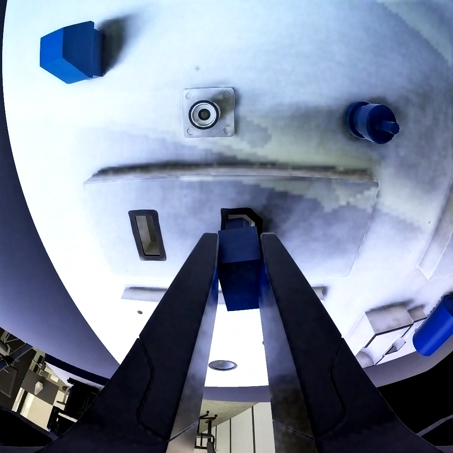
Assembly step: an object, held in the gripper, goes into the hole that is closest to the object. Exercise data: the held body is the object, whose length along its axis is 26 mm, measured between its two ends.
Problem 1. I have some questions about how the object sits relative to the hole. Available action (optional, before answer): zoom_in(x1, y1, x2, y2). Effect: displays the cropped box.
zoom_in(170, 180, 290, 300)
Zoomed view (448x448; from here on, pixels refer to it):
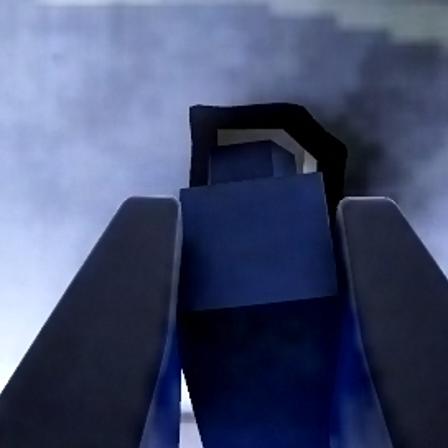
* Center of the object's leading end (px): (261, 211)
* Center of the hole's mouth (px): (266, 209)
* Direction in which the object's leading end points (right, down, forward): [0.02, -0.54, 0.84]
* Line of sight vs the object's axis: 35 degrees
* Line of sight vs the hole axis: 34 degrees

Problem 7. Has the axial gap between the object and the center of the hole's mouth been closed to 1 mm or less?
Yes
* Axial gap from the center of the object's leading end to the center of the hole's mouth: 0.7 mm
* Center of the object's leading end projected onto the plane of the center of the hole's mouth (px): (261, 208)
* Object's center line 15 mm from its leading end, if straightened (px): (269, 308)
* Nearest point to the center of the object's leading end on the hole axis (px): (266, 213)

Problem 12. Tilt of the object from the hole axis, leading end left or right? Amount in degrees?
1 degree right

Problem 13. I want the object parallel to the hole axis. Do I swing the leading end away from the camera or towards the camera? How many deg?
1 degree away
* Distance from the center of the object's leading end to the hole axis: 0.5 mm
